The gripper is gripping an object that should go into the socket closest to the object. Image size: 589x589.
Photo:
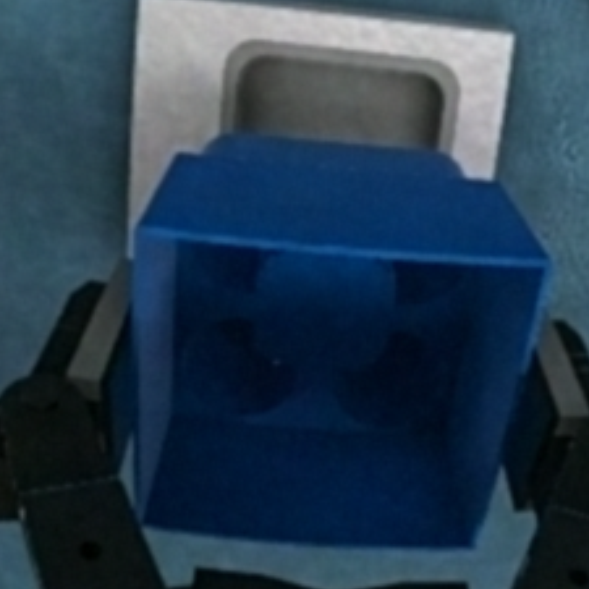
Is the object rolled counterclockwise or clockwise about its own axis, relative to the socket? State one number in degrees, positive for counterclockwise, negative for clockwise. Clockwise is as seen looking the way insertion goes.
0

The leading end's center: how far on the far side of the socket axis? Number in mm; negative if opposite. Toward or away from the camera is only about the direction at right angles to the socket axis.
4.9

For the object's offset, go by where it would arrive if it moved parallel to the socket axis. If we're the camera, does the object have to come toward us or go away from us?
toward us

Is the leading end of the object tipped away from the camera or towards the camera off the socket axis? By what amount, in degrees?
0°

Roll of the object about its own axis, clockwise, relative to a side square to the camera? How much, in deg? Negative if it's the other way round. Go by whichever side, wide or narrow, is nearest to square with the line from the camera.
7

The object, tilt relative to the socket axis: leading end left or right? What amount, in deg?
6° left

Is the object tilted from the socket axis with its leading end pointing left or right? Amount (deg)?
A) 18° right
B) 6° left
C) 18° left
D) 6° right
B
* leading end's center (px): [322, 264]
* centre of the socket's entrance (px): [332, 163]
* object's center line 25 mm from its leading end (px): [323, 320]
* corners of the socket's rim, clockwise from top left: [239, 51], [448, 75], [420, 268], [224, 243]
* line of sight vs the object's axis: 26°

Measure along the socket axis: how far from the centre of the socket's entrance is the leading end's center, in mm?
Can't tell exactly at this size: probably 47 to 71 mm. A closer look would settle it.
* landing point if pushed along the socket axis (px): [340, 181]
